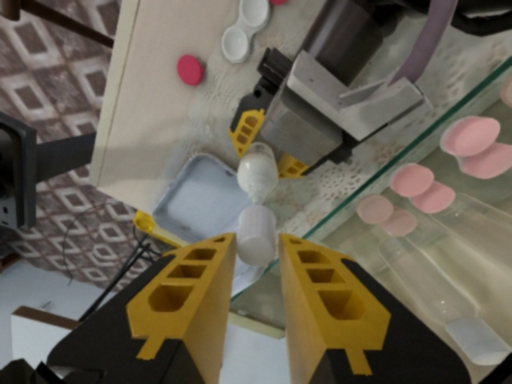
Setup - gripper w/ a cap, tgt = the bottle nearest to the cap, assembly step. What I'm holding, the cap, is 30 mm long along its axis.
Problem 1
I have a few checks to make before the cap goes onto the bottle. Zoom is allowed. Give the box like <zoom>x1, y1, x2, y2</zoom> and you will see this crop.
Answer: <zoom>200, 170, 300, 270</zoom>
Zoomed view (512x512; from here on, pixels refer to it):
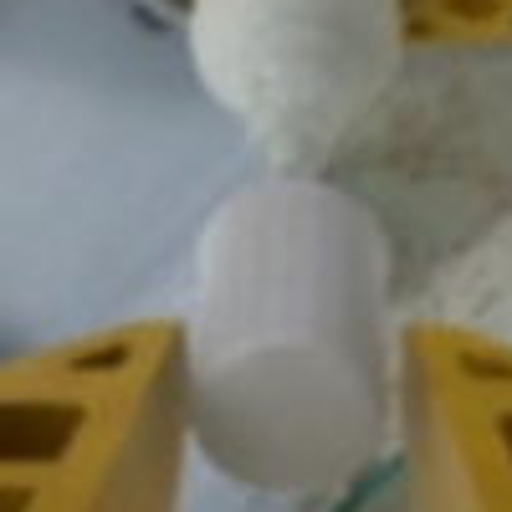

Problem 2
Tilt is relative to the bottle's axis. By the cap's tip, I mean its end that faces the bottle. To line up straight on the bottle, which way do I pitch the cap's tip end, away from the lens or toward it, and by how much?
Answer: Toward the lens, 7°

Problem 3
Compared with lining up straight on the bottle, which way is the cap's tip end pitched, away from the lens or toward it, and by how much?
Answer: Away from the lens, 7°

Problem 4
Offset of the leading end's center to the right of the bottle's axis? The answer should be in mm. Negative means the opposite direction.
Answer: 0

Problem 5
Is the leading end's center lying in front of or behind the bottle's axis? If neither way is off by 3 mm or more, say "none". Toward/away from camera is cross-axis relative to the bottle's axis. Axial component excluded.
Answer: none

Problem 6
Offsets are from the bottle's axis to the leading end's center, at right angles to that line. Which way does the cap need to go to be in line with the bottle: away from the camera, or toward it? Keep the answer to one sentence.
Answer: It needs to go away from the camera.

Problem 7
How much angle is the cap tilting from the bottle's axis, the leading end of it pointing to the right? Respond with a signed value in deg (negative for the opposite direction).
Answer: 0
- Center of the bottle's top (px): (294, 172)
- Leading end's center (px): (293, 259)
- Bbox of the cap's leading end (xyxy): [200, 176, 386, 335]
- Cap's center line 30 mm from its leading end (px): (288, 424)
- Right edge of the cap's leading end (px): (386, 262)
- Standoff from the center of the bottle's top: 23 mm
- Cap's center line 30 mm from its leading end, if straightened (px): (287, 449)
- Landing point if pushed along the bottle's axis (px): (296, 163)
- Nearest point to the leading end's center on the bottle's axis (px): (291, 268)
